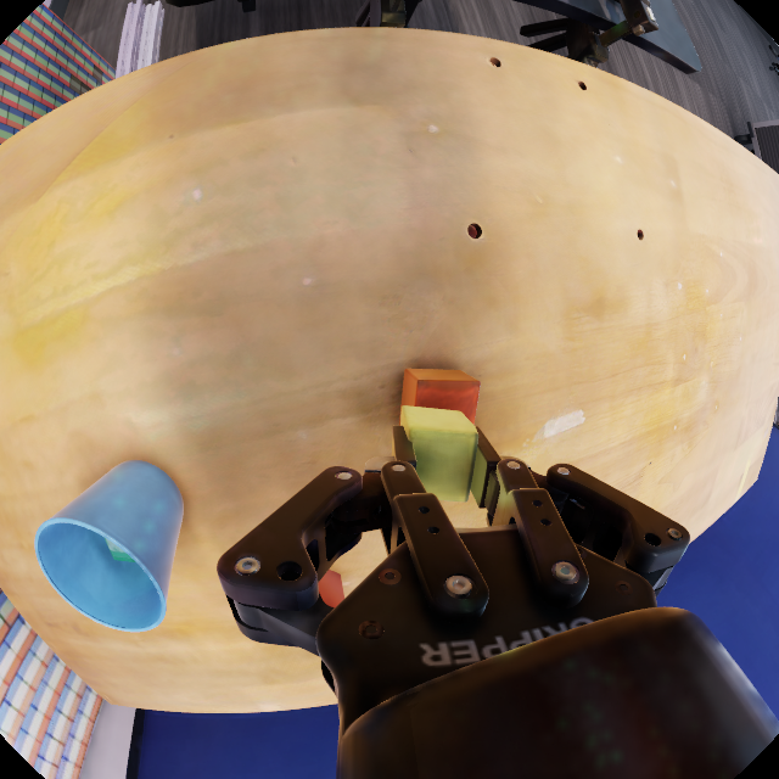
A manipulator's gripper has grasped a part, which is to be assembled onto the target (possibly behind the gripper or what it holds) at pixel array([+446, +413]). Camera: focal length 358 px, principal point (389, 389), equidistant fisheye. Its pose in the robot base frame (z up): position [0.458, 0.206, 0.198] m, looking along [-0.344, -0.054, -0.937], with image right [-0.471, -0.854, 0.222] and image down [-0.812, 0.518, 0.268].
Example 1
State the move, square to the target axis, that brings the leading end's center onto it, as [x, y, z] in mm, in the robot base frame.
[-2.1, -16.3, 0.0]
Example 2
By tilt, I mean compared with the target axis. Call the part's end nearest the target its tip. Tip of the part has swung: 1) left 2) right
2
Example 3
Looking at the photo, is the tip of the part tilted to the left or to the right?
To the right.
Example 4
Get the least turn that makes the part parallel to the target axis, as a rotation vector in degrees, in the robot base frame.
[14, -7, 0]
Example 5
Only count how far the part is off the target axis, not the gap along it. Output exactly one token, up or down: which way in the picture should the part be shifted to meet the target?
up
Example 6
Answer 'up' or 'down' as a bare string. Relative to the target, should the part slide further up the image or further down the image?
up
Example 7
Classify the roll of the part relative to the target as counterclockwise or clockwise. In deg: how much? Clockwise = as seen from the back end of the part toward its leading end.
Counterclockwise, 2°
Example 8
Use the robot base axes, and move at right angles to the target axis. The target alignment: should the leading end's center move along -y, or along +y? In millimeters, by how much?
-y, 16.3 mm
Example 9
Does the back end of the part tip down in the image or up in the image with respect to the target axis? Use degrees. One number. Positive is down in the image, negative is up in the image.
1
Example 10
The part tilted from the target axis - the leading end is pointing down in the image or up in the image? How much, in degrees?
Up, 1°
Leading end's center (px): (429, 438)
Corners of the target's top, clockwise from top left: (416, 379), (481, 381), (472, 443), (410, 446)
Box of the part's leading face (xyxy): [397, 404, 462, 470]
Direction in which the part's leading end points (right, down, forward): [0.04, -0.29, 0.96]
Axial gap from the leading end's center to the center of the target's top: 16.3 mm
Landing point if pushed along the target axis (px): (419, 426)
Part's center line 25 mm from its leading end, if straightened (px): (447, 461)
